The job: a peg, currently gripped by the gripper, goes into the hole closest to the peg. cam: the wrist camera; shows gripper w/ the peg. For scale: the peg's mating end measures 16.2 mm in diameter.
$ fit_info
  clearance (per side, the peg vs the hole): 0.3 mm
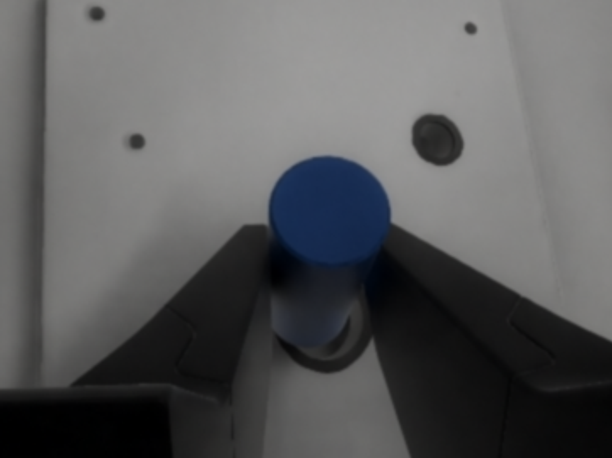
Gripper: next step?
Swing the peg's rear end 13° down in the image and 11° away from the camera, pivoting on its leading end. Shift the peg 3 mm down in the image and 5 mm away from the camera. Then slide it straight in.
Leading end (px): (306, 306)
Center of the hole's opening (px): (324, 316)
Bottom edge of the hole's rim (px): (334, 359)
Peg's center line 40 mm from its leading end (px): (323, 234)
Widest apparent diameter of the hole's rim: 87 px
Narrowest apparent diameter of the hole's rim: 78 px
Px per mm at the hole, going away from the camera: 4.6
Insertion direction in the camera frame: [-0.22, 0.29, 0.93]
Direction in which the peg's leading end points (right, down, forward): [0.01, 0.47, 0.88]
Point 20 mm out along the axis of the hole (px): (360, 309)
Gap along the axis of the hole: 4 mm
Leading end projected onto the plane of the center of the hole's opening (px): (300, 308)
